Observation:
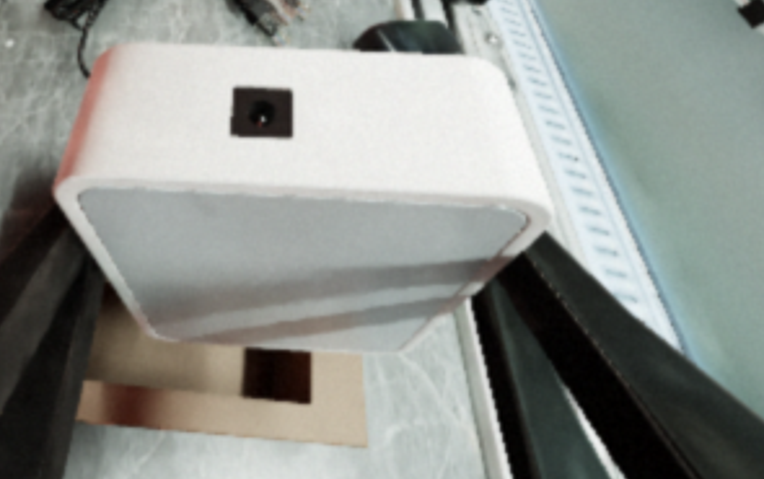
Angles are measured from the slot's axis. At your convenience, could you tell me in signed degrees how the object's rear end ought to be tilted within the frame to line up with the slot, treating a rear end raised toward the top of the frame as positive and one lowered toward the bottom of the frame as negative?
-11.4°
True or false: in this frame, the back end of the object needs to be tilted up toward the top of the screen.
False
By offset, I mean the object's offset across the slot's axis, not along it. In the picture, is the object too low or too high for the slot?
It's too high in the picture.
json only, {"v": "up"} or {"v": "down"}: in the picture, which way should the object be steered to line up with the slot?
{"v": "down"}
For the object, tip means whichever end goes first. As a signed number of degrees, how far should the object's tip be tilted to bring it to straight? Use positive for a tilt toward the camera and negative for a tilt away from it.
+20.0°
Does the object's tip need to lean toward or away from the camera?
It needs to lean toward the camera.
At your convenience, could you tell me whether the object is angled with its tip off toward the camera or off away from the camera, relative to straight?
Away
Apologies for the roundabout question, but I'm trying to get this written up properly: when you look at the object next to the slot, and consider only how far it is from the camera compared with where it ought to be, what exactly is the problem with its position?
It's too far from the camera
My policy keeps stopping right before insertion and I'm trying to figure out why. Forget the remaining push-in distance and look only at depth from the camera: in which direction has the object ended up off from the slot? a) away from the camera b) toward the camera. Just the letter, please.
a
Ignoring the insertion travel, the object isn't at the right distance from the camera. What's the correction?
Bring it closer to the camera.
